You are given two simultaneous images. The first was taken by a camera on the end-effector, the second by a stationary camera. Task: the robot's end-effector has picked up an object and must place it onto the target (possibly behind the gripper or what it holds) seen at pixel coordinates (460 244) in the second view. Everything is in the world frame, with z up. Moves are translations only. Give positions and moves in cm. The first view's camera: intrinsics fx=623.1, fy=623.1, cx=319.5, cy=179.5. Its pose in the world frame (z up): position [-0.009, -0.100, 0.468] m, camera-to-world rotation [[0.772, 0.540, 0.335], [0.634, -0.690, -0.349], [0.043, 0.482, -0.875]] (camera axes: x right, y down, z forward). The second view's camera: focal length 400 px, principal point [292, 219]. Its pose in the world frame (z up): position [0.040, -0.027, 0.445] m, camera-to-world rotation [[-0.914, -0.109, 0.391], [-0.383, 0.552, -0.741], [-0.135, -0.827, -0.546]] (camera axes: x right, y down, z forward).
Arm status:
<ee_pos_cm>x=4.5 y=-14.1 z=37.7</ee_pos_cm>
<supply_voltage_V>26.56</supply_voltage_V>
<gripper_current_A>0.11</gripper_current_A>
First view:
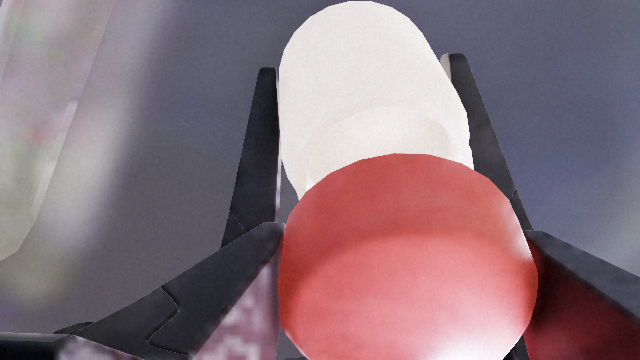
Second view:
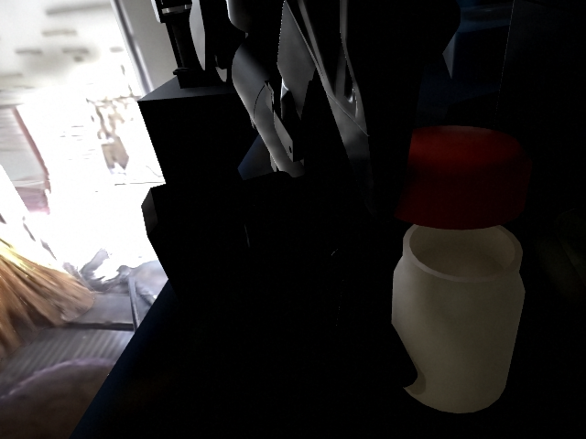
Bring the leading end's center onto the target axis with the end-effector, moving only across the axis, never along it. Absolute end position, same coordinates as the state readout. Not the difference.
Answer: x=3.9 y=-13.6 z=37.7

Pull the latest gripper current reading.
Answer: 0.11 A

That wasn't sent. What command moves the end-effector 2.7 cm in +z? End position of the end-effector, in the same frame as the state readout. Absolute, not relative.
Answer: x=4.5 y=-14.1 z=40.4
